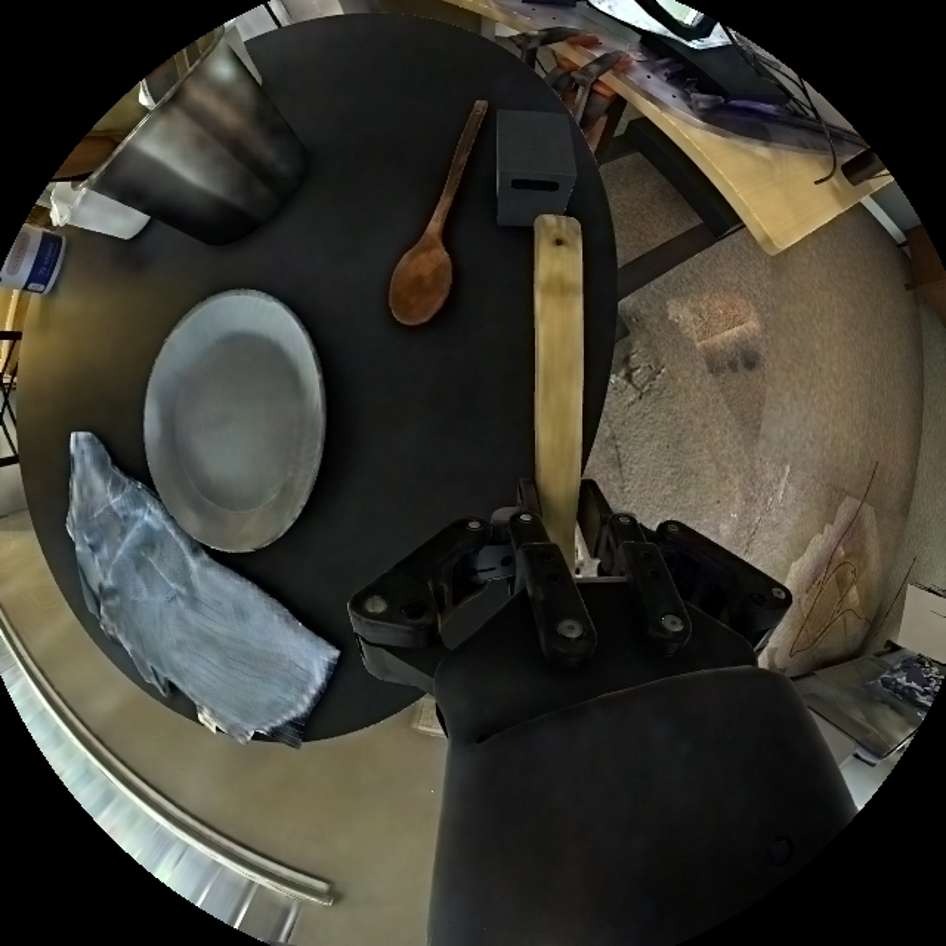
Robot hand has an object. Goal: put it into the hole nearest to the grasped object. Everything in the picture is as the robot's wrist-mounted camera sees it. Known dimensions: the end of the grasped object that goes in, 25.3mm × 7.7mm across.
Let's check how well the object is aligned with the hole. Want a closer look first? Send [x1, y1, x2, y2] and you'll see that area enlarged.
[450, 120, 750, 420]
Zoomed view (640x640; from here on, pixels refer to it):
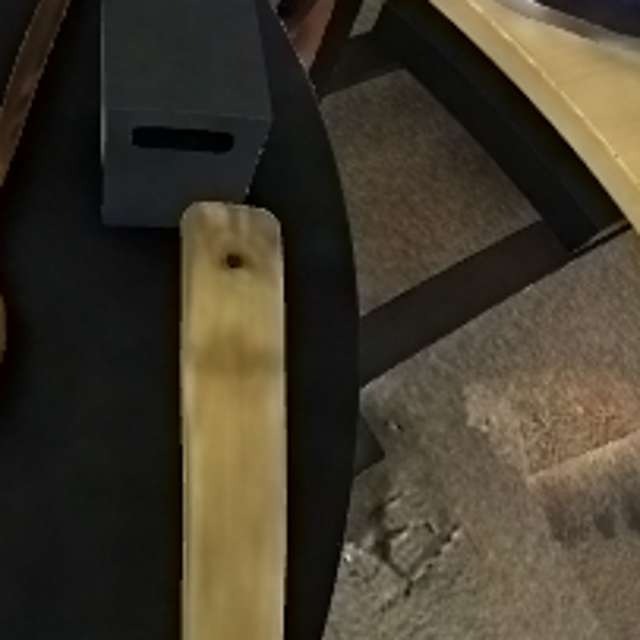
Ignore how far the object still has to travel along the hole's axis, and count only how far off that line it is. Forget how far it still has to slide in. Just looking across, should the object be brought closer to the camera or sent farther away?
farther away
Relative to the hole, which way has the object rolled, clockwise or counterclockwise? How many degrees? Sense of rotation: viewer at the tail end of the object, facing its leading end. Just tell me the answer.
Clockwise, 2 deg
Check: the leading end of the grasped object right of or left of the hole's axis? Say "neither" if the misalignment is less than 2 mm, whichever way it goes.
Right
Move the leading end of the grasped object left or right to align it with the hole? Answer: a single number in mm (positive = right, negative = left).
-11
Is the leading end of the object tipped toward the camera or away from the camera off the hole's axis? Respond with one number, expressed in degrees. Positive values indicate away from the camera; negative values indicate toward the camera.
4
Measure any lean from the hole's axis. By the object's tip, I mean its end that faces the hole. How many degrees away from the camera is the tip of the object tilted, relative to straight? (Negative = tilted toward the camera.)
4°
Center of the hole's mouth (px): [182, 139]
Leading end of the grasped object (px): [230, 208]
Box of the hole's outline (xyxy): [130, 126, 234, 152]
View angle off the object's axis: 53 deg
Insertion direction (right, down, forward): [0.02, -0.99, -0.14]
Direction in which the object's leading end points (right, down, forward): [0.04, -1.00, -0.07]
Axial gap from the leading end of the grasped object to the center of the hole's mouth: 29 mm
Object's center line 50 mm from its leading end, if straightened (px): [239, 384]
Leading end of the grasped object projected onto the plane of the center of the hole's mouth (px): [223, 126]
